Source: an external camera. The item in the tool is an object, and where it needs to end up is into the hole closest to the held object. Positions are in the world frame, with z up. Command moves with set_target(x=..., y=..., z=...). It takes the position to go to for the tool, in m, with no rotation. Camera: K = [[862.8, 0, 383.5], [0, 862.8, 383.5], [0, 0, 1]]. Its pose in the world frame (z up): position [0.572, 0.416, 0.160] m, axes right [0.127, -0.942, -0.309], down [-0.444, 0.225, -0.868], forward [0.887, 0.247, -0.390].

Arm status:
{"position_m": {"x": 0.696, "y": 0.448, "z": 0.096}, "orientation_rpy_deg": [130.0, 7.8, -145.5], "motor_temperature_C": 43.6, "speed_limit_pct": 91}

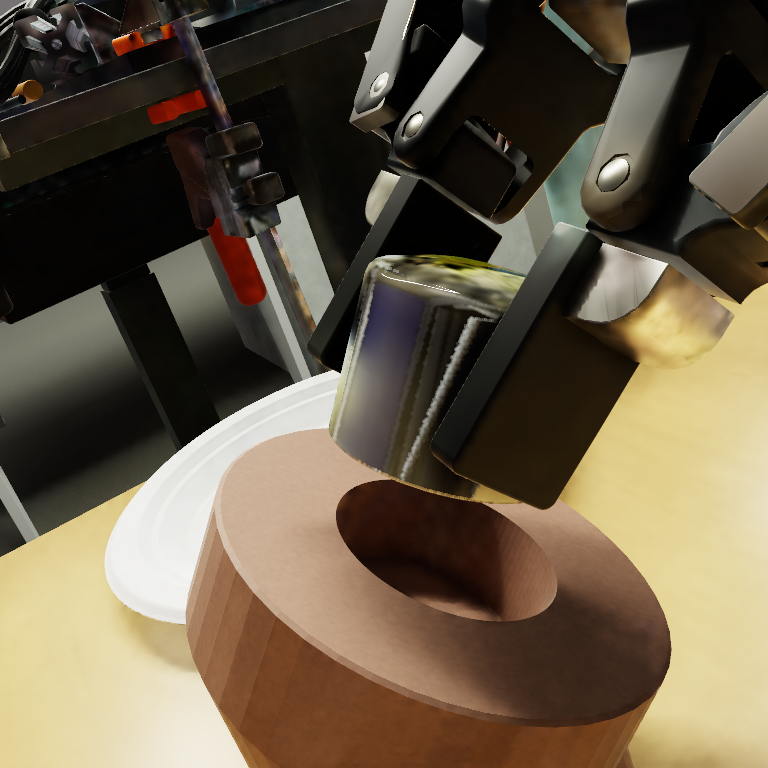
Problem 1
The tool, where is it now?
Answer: {"x": 0.696, "y": 0.448, "z": 0.096}

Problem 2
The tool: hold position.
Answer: set_target(x=0.696, y=0.448, z=0.096)
